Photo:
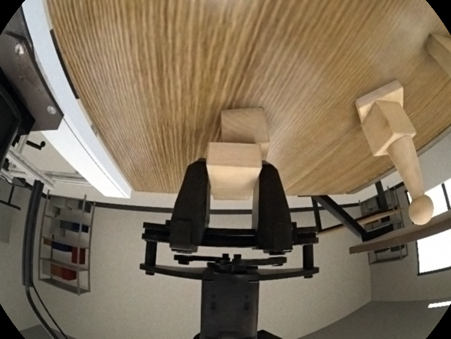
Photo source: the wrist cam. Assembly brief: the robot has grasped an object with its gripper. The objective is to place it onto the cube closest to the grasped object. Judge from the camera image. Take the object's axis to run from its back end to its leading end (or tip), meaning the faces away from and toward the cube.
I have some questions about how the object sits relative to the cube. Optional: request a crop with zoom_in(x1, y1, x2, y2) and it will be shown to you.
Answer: zoom_in(140, 80, 290, 230)
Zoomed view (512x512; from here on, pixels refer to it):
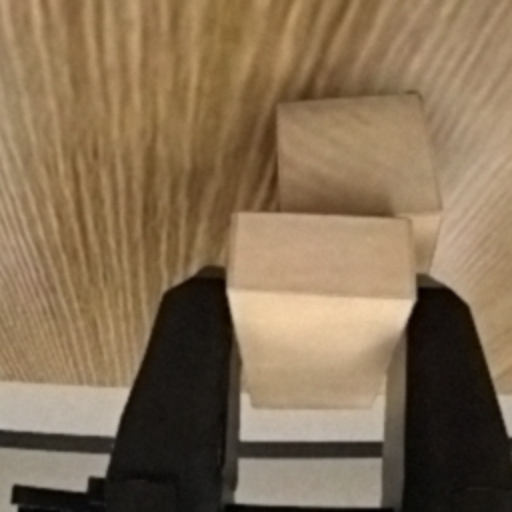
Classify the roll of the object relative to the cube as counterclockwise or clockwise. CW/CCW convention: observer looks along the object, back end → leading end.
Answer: Clockwise
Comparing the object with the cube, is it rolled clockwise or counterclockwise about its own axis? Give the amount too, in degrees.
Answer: Clockwise, 5 degrees
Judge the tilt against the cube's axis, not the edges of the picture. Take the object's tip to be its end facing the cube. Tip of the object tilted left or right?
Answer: Right
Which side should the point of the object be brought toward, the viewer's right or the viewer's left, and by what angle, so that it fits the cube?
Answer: The viewer's left, 4°
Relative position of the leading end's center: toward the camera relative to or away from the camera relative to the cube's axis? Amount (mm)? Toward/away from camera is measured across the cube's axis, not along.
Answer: Away, 4.8 mm
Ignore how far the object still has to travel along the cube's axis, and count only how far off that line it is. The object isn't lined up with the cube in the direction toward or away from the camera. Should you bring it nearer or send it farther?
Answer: Nearer
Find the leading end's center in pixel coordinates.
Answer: (316, 298)
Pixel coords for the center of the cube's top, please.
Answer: (361, 261)
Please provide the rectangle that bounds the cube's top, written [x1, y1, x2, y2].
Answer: [278, 211, 446, 301]
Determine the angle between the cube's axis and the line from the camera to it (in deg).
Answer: 61 degrees
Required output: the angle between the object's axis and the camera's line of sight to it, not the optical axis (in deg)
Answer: 64 degrees
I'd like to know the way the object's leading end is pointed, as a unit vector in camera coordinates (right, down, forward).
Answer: [0.03, -0.90, 0.43]
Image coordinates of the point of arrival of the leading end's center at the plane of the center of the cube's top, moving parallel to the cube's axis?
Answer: (314, 276)
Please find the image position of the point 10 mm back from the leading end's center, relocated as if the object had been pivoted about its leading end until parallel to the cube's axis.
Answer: (319, 345)
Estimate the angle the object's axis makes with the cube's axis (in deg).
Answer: 4 degrees
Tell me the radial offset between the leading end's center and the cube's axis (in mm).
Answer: 10.7 mm
